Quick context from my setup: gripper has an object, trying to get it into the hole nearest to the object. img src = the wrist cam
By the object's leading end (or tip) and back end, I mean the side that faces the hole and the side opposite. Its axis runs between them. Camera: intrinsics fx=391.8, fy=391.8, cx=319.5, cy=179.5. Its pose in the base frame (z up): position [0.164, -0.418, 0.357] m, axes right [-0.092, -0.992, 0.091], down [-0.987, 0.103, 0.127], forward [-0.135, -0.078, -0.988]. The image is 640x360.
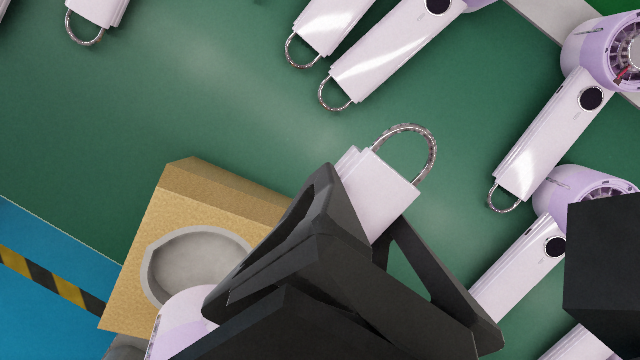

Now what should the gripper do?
Shift the object 8.6 mm left and 10.0 mm closer to the camera. Then slide it straight in.

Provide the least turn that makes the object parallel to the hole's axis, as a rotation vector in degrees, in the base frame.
[1, 1, 0]

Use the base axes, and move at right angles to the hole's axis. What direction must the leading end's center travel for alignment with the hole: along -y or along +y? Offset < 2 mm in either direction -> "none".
+y

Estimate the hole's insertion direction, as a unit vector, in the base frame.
[0.28, 0.08, -0.96]
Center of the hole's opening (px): [201, 275]
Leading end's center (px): [210, 324]
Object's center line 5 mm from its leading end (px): [210, 331]
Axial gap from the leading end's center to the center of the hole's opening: 34.8 mm
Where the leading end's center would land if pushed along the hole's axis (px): [213, 288]
